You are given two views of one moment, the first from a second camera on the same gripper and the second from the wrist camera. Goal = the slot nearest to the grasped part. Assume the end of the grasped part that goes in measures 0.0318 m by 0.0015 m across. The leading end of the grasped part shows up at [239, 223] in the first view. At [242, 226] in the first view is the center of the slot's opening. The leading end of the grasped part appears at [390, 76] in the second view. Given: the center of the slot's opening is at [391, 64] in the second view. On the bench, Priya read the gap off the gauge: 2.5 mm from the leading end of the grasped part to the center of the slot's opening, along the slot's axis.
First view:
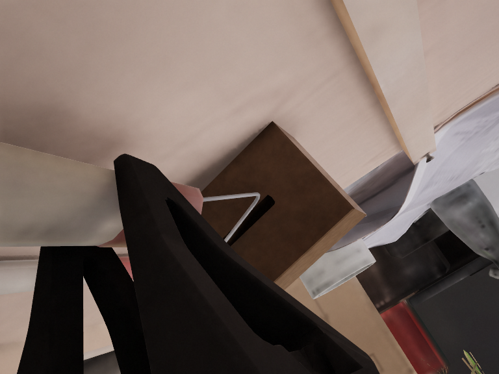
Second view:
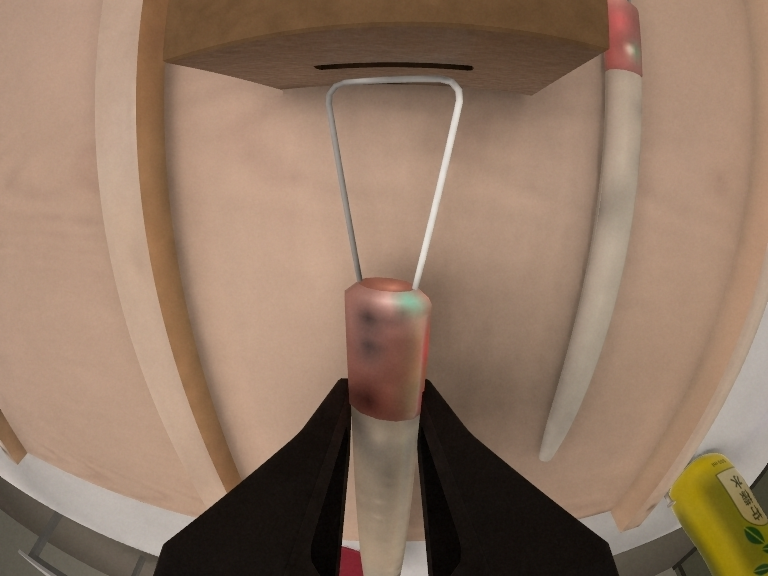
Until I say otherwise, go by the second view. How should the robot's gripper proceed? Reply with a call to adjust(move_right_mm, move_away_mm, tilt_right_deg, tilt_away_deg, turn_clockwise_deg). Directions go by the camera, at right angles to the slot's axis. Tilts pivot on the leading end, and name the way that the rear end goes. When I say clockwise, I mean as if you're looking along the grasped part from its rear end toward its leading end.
adjust(0.1, -1.2, -1, 0, 8)
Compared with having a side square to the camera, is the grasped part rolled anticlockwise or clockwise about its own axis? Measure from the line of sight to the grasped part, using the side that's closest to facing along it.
anticlockwise
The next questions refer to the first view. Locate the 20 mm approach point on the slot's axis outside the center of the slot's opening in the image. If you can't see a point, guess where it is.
[224, 224]
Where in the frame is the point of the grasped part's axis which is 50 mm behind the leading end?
[182, 217]
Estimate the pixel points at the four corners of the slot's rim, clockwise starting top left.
[210, 250], [268, 193], [276, 202], [217, 259]
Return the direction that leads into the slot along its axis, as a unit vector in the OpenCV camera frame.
[0.34, 0.12, 0.93]
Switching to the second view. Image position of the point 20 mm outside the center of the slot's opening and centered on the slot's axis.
[388, 152]
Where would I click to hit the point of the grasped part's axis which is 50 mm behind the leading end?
[387, 287]
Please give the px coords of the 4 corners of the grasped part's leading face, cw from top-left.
[332, 80], [453, 74], [454, 76], [335, 81]
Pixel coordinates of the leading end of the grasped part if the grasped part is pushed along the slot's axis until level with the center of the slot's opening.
[391, 66]
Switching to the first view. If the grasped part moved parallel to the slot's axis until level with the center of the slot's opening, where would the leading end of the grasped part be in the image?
[241, 224]
